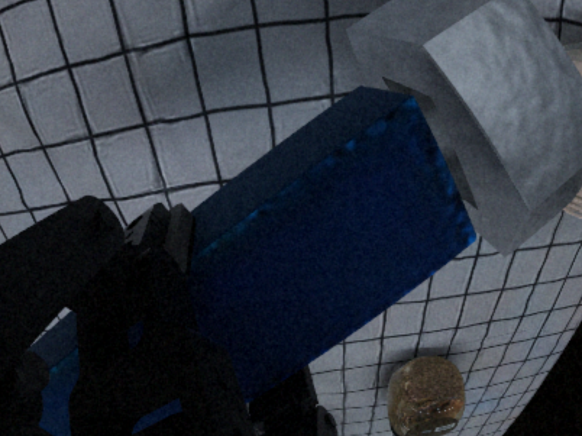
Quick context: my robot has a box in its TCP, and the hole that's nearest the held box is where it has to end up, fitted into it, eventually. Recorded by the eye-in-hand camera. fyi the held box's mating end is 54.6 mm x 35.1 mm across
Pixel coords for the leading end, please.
x=423, y=159
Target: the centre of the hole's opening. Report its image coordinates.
x=432, y=143
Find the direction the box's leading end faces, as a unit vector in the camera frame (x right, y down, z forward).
[0.80, -0.59, -0.11]
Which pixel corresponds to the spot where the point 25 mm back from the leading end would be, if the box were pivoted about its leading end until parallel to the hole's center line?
x=362, y=204
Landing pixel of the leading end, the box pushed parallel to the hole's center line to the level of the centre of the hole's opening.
x=453, y=136
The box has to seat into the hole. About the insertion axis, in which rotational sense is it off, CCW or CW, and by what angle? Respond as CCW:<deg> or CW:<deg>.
CCW:6.9
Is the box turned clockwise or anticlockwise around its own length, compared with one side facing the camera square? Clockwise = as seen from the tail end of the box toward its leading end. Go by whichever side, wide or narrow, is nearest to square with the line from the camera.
clockwise
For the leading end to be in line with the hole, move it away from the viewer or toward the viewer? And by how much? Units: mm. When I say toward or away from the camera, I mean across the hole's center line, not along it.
away, 25.0 mm
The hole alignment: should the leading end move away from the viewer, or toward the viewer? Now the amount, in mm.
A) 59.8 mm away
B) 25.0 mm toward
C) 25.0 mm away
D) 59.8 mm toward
C
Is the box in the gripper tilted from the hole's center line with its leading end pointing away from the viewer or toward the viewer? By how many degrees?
away, 4.3 degrees
